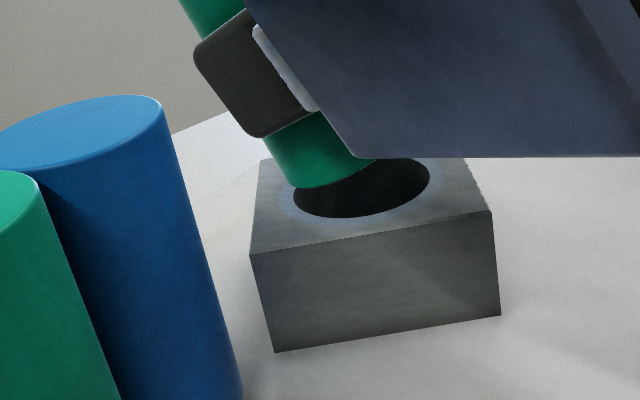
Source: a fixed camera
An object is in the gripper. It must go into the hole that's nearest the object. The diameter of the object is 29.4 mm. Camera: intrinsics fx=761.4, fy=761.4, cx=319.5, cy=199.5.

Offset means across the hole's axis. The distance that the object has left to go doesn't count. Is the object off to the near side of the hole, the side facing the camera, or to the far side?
far

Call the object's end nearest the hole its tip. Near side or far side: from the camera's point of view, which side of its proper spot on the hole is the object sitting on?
Far side

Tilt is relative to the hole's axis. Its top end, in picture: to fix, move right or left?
right

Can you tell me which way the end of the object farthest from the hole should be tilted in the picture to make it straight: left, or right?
Right

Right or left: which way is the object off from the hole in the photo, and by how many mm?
Left, 1.8 mm

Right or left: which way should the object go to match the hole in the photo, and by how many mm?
Right, 1.8 mm
